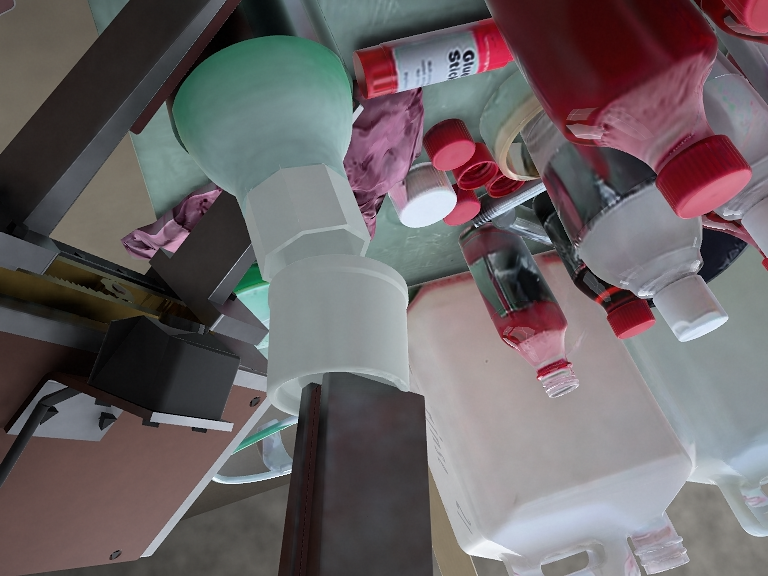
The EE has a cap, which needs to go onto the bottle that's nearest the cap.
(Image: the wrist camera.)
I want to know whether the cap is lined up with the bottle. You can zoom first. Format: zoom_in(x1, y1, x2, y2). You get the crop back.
zoom_in(190, 150, 440, 400)
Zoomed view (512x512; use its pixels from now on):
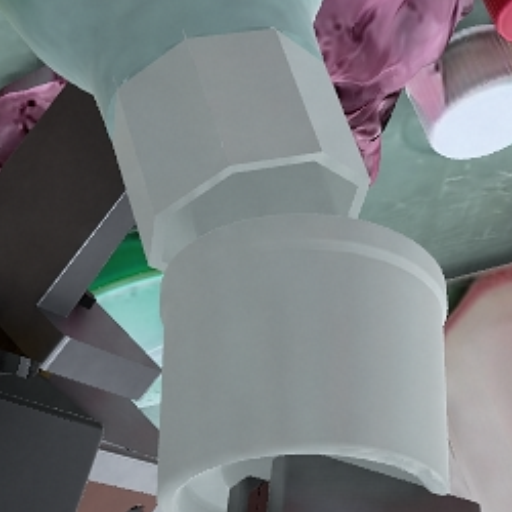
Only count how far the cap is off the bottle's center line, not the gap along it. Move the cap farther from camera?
No
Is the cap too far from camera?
Yes
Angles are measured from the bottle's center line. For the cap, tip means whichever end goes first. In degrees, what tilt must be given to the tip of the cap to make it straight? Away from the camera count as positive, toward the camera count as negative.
-5.8°
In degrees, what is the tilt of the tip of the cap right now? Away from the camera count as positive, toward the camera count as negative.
+5.8°
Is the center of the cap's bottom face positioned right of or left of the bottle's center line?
Right
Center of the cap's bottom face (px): x=304, y=284
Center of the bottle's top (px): x=260, y=223
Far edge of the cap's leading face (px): x=322, y=350
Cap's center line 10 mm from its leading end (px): x=304, y=365
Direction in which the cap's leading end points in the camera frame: [-0.04, -0.85, 0.52]
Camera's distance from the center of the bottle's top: 14.2 cm
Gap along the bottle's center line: 6.6 mm
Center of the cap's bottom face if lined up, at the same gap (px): x=278, y=274
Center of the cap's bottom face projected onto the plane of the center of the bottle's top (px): x=286, y=235
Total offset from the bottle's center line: 4.9 mm
